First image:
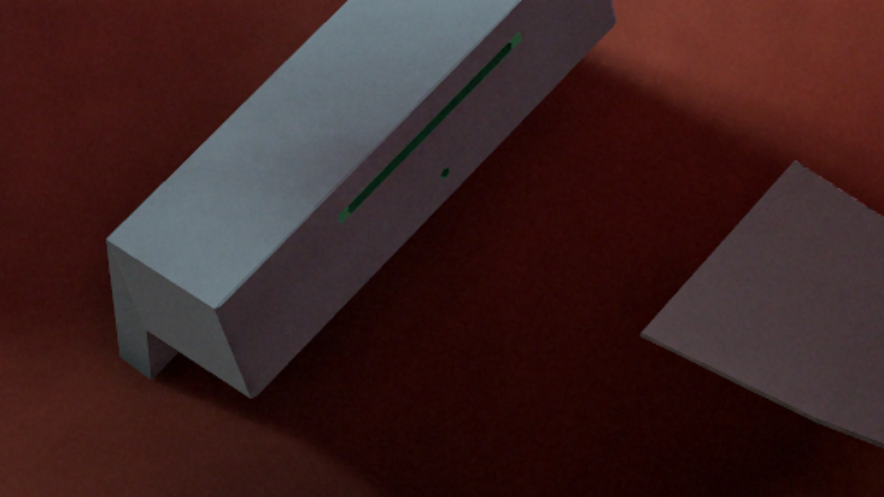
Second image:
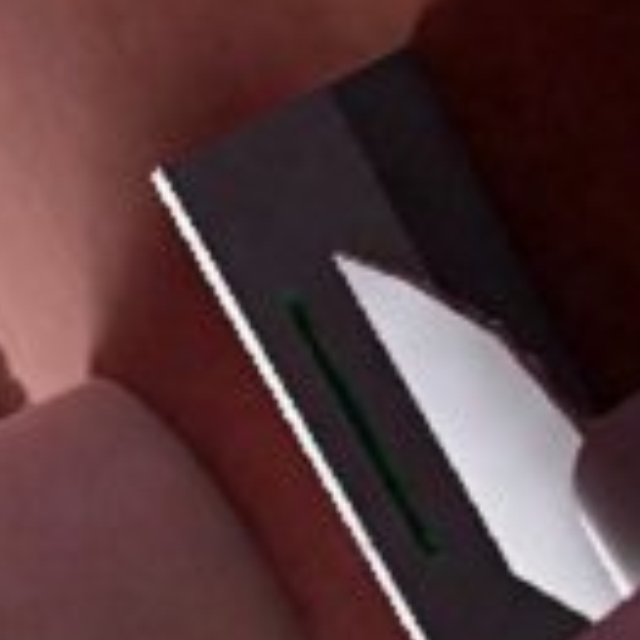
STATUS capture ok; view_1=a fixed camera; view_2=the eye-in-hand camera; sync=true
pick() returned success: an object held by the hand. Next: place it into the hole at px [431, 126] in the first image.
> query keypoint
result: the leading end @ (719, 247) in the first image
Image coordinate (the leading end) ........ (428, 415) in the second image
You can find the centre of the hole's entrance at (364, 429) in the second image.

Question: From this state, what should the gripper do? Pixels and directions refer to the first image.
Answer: Move the object 7.7 mm down in the image and 6.4 mm towards the camera. Then slide it straight in.

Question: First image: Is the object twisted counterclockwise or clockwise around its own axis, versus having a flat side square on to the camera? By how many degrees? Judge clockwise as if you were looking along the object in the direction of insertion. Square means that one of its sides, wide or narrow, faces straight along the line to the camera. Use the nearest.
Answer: clockwise, 26°
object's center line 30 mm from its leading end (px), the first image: (842, 316)
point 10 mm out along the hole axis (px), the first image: (467, 147)
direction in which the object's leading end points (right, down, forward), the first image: [-0.75, -0.44, 0.50]
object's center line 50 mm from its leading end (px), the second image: (532, 464)
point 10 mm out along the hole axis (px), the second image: (374, 436)
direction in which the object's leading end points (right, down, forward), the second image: [-0.28, -0.02, 0.96]
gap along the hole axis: 67.2 mm
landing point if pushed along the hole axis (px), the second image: (348, 374)
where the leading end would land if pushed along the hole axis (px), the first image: (463, 101)

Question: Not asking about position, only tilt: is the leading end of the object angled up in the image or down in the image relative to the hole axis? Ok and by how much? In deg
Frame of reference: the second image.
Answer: 0°
